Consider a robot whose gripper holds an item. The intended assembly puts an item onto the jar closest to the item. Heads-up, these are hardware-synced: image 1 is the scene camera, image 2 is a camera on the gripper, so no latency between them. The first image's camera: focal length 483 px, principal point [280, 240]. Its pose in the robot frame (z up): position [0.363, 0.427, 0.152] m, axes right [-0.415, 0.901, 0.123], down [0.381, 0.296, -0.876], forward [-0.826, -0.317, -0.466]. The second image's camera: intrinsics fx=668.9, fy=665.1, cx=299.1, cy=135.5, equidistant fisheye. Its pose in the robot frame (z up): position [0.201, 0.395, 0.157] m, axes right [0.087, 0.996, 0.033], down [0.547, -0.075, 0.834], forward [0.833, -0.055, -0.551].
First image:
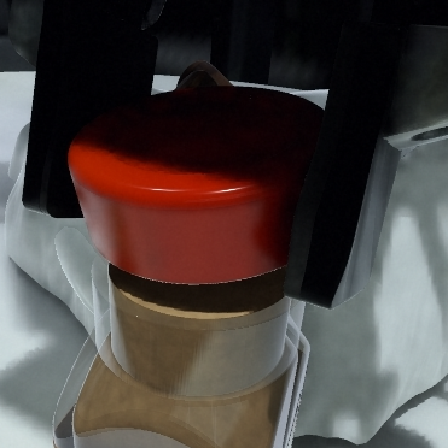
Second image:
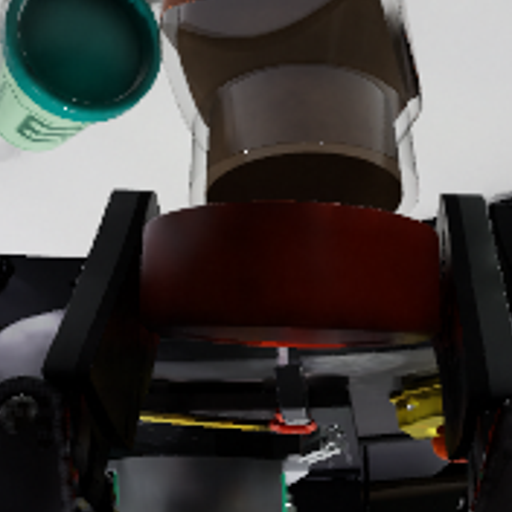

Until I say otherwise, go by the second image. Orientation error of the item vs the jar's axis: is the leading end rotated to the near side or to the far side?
near side

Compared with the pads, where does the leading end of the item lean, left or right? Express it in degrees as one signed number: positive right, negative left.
-0.1

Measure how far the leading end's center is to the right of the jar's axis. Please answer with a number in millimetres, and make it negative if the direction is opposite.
-2.2

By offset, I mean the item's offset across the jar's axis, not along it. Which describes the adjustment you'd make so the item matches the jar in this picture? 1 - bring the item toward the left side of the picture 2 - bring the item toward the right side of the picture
2

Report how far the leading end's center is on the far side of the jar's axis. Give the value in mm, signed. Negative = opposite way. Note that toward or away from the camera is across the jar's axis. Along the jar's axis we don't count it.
-5.6

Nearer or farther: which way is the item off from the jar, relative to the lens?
Nearer
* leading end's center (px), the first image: [215, 205]
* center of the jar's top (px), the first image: [204, 263]
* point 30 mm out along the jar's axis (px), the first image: [214, 93]
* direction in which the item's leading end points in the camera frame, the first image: [0.03, 0.80, 0.60]
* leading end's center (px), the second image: [291, 239]
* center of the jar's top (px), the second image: [303, 204]
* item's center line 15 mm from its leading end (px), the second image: [288, 337]
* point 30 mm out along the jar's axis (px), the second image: [311, 383]
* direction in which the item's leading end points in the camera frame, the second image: [0.03, -0.93, 0.37]
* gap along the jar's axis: 8.8 mm
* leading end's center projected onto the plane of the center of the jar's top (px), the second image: [289, 188]
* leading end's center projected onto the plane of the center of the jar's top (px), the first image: [212, 247]
